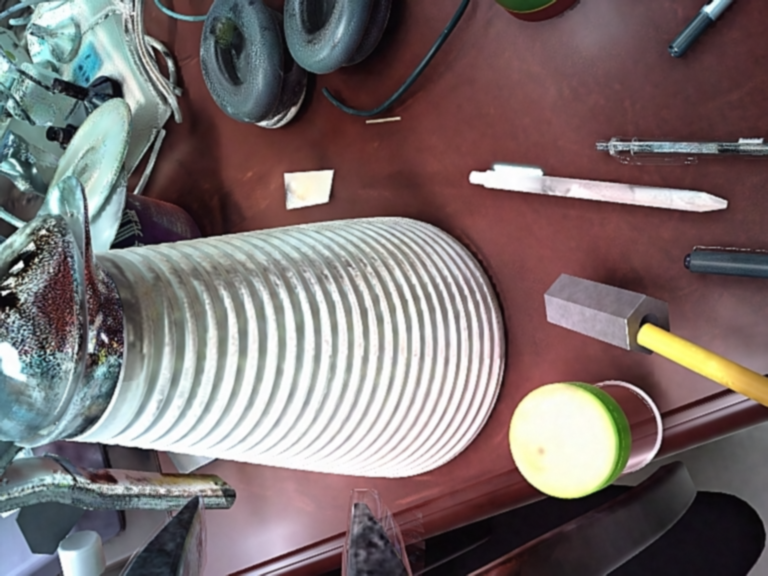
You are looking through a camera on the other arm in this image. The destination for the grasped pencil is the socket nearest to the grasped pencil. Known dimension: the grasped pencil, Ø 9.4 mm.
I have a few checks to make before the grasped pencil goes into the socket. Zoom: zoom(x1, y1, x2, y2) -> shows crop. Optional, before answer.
zoom(600, 280, 750, 430)
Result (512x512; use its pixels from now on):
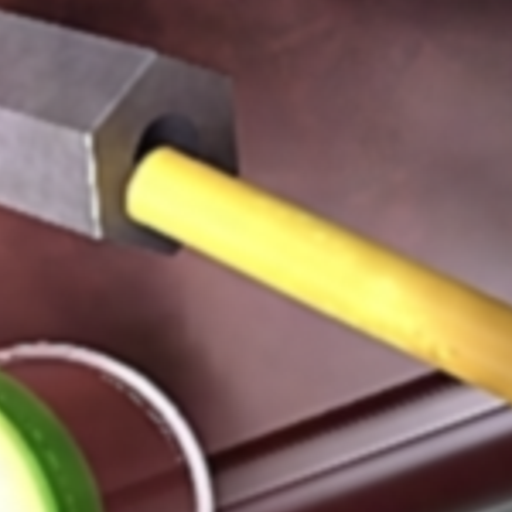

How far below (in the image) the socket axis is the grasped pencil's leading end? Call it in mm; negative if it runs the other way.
3.7

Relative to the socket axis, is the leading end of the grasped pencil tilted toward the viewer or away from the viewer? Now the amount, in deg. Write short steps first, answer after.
If it were straight, the grasped pencil would be seen about 49° from end-on
It's seen about 61° from end-on
Its back end leans 61 - 49 = 12° away from the viewer, so its leading end points toward the viewer
So: toward, 12°

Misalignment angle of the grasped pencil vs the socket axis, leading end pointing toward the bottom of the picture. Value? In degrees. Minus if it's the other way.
-7

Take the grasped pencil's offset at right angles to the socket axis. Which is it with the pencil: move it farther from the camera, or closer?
Move it farther from the camera, 4.2 mm.

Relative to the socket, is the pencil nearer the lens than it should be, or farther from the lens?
Nearer
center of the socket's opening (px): (166, 156)
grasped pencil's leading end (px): (152, 183)
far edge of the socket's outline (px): (196, 165)
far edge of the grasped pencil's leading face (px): (172, 188)
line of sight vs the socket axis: 49°
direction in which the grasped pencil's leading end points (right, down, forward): [-0.57, -0.35, 0.74]
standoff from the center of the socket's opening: 2.9 mm
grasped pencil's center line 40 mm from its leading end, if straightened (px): (440, 276)
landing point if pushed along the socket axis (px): (133, 177)
